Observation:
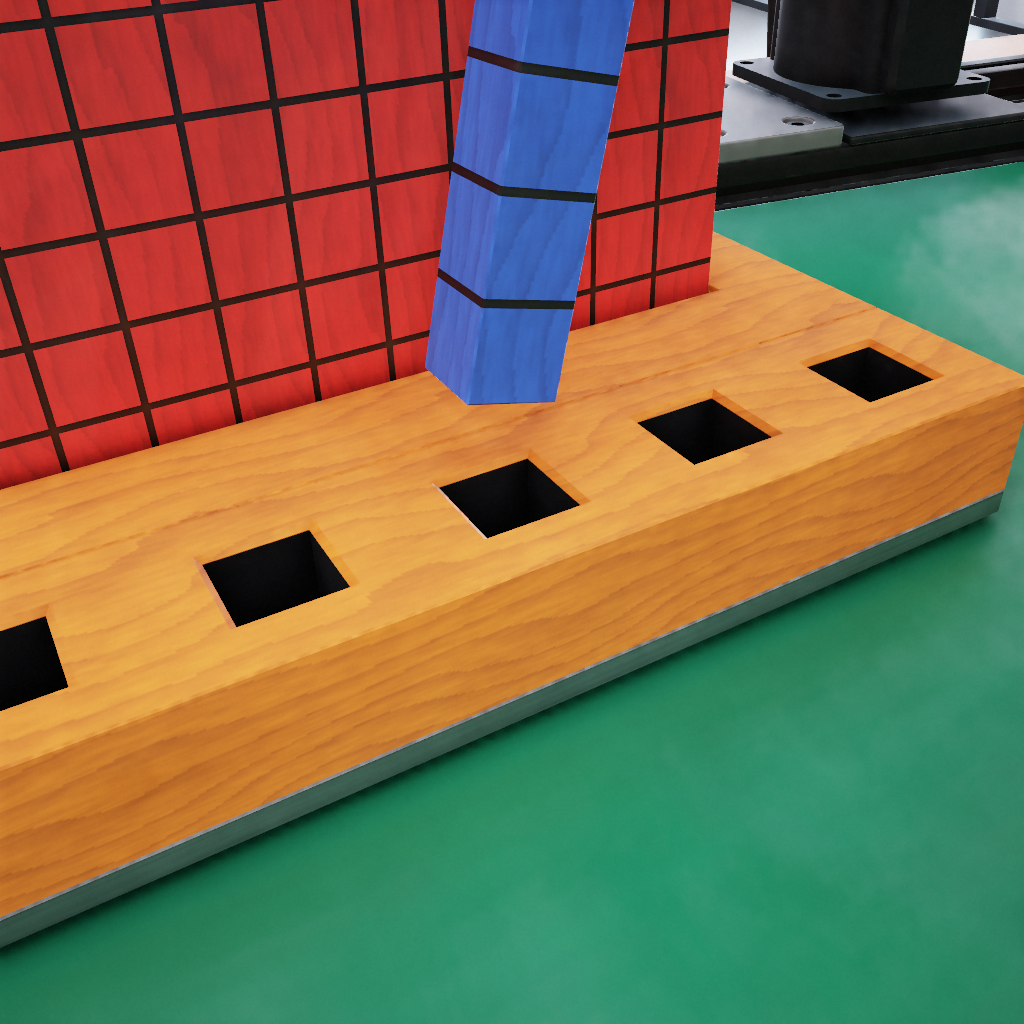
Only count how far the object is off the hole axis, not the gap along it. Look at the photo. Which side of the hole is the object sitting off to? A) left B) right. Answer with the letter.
A

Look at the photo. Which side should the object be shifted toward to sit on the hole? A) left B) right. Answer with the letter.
B

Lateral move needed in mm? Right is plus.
2 mm

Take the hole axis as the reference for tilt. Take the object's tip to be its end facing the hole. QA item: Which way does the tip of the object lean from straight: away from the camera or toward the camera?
The tip leans 7.9° toward the camera.

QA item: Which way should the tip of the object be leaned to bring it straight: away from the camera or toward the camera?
The tip should be leaned 7.9° away from the camera.

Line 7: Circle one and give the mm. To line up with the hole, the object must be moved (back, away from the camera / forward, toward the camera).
Forward, toward the camera, 3 mm

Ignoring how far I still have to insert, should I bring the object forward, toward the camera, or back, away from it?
I should bring it forward.

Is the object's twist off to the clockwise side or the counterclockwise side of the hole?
clockwise

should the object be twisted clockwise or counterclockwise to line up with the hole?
counterclockwise

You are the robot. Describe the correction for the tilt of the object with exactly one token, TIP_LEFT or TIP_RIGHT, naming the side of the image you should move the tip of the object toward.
TIP_RIGHT

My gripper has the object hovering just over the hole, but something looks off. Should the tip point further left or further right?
Further right.
